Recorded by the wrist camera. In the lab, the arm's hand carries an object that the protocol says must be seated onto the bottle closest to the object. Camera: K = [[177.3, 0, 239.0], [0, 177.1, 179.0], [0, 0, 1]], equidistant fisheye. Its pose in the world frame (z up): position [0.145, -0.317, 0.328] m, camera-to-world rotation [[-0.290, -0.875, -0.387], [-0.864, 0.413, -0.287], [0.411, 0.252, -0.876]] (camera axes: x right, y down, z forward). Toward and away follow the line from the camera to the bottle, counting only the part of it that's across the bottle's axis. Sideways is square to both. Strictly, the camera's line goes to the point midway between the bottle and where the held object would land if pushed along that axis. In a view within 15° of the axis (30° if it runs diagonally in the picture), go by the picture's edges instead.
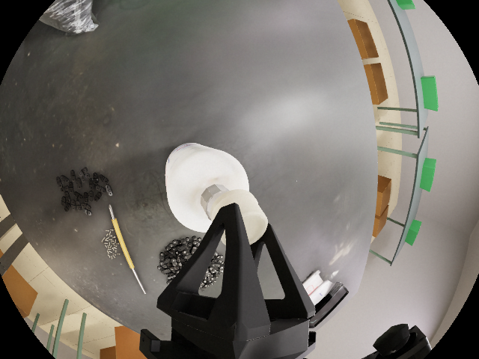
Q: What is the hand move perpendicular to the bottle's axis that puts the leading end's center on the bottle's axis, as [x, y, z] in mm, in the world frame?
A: [-3.3, 4.7, 0.0]
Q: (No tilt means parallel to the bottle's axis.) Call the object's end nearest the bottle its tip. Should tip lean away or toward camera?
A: away
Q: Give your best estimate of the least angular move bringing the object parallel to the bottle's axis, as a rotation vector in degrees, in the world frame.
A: [8, 13, 0]
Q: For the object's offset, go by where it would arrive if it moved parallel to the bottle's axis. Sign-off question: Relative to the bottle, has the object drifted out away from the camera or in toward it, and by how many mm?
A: In toward the camera, 1.8 mm
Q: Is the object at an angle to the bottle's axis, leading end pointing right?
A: yes
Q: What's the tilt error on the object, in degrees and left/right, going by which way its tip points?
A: 11.0° right
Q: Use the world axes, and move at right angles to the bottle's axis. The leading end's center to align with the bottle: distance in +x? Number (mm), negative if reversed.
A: -3.3
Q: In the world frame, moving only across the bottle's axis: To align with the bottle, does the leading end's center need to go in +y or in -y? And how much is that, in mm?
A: 4.7 mm +y
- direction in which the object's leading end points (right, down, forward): [-0.35, -0.49, 0.80]
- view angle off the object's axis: 44.2 deg
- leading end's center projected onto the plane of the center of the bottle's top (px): x=226, y=202
